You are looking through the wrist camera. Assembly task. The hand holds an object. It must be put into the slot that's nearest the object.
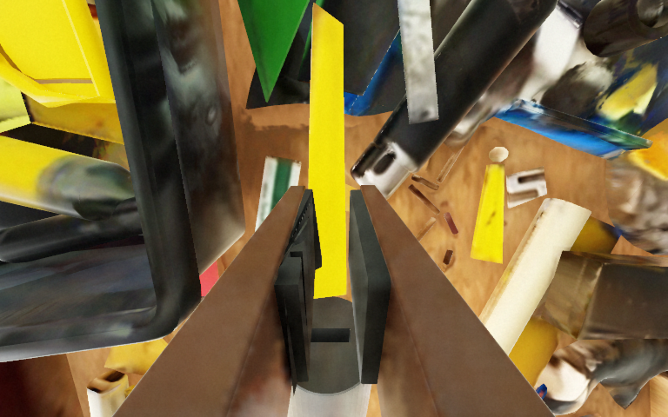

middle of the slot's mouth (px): (327, 335)
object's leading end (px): (326, 294)
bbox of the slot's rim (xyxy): [303, 328, 351, 342]
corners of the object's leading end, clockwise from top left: (306, 294), (344, 289), (346, 294), (306, 299)
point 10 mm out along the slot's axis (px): (327, 318)
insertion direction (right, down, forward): [-0.02, 0.90, 0.44]
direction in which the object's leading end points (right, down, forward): [-0.02, 0.90, 0.43]
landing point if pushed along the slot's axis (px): (326, 325)
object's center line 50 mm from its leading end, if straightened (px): (326, 166)
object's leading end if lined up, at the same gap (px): (327, 304)

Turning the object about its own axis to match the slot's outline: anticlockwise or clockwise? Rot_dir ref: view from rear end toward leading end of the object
clockwise

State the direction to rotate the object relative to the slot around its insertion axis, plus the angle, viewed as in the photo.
clockwise, 10°

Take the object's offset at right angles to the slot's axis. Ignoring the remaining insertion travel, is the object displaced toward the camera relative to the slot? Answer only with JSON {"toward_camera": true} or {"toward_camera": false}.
{"toward_camera": false}

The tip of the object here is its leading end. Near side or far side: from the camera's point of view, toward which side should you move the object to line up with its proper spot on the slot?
Near side

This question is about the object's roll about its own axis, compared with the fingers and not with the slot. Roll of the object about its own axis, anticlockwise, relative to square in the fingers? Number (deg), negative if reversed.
10

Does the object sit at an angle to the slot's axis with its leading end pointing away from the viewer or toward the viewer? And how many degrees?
toward, 1 degree

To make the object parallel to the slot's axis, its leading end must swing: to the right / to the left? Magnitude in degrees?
0 degrees

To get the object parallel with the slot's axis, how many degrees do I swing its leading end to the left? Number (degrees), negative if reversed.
0
